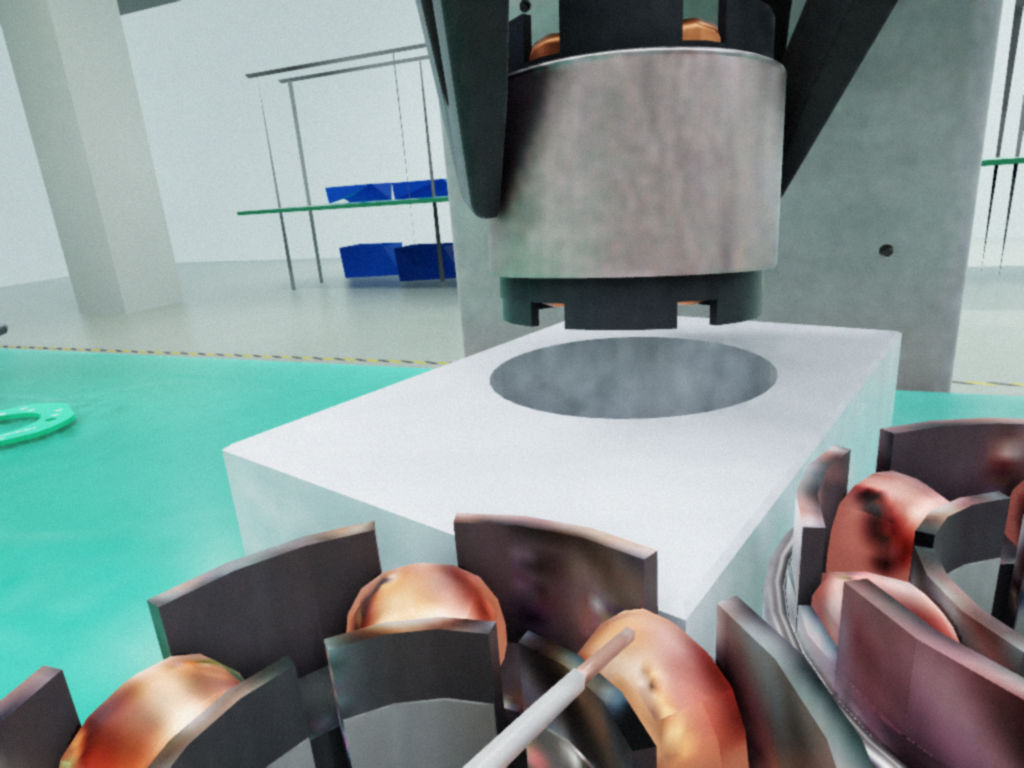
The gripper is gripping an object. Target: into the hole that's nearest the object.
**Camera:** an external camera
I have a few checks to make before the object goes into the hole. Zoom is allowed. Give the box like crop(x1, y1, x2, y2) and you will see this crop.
crop(290, 0, 860, 570)
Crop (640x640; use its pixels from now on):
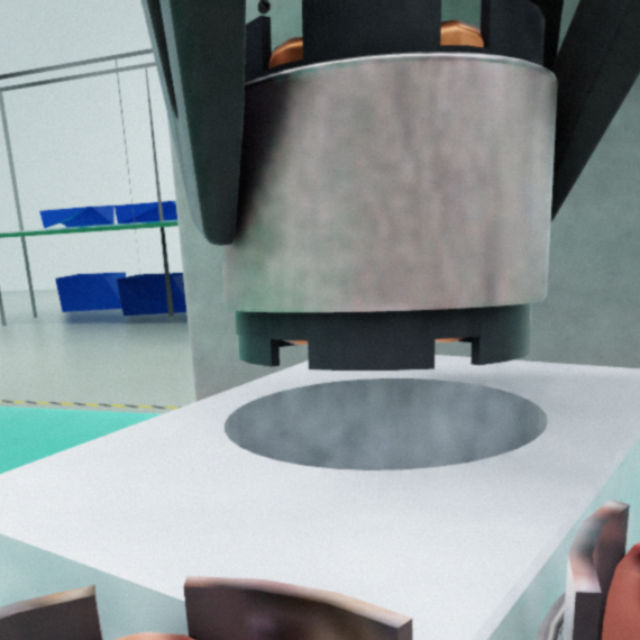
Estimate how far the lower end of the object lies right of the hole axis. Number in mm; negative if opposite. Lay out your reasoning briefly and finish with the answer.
Bottom at (378, 352), hole at (379, 415)
Gap along the axis ≈ 9.5 mm
Pushed straight in, it lands at (380, 415)
Its miss has a component of 0.6 px right
Scale that way ≈ 6.83 px/mm
Offset = 0.6 / 6.83 = 0.1 mm
Answer: 0.1
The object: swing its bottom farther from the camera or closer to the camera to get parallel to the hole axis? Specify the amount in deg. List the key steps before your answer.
If it were straight, the object would be seen about 78° from end-on
It's seen about 84° from end-on
Its rear end leans 84 - 78 = 6° farther from the camera, so its bottom points closer to the camera
Answer: 6° farther
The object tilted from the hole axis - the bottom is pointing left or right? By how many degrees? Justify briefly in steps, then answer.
Bottom at (378, 352)
30 mm back along its center line: (379, 132)
If it were straight, that would be at (374, 129)
The difference has a component of 4.7 px right
At about 7.58 px/mm, that's 4.7 / 7.58 = 0.6 mm
Its rear end leans asin(0.6 / 30) = 1° that way, so its bottom points left
Answer: 1° left
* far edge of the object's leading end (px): (378, 339)
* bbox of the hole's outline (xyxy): [224, 378, 547, 469]
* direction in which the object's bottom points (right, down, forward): [0.03, 0.98, 0.21]
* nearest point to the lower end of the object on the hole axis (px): (378, 352)
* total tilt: 6°
